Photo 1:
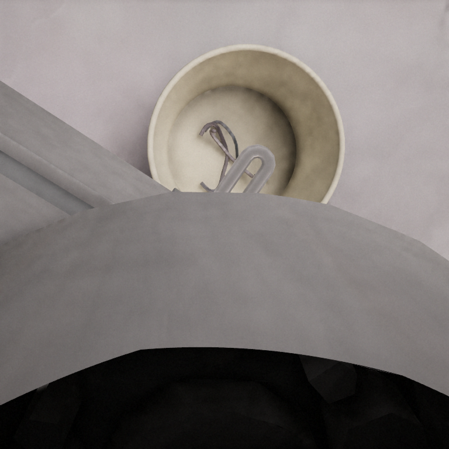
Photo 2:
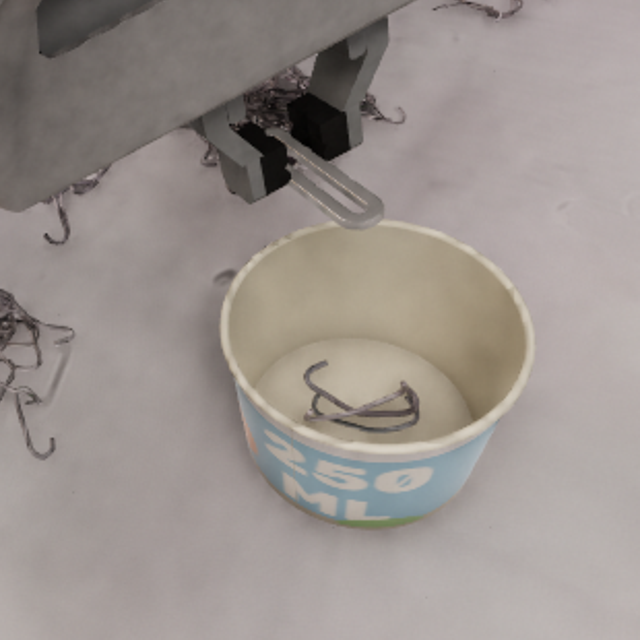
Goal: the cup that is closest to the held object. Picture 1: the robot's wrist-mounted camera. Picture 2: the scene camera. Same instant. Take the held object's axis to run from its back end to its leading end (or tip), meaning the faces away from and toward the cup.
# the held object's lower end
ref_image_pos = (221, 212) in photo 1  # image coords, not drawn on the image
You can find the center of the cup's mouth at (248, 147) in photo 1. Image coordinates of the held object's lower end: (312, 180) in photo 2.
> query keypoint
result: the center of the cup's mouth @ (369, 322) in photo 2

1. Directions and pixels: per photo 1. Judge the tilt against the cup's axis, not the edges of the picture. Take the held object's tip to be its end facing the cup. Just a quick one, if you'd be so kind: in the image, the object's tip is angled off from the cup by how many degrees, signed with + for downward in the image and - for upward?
-7.9°
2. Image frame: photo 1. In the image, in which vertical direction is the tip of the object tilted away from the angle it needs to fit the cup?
Up
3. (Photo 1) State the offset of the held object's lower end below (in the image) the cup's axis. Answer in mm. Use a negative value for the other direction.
26.5
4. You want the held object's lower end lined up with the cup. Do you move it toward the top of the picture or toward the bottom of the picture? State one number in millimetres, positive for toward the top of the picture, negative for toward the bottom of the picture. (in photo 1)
26.5
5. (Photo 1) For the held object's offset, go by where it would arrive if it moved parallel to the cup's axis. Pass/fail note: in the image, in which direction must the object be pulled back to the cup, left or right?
Right
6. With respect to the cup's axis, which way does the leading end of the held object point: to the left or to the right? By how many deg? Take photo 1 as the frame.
1.6 degrees right
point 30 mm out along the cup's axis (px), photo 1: (259, 144)
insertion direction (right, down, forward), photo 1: [-0.09, -0.13, 0.99]
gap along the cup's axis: 41.8 mm
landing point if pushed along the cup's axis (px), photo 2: (308, 265)
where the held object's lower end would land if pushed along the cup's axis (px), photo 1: (214, 203)
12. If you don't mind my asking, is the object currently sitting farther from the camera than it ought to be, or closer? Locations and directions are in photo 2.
farther
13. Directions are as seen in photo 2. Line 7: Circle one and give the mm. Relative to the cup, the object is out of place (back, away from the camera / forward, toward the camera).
Back, away from the camera, 23.1 mm
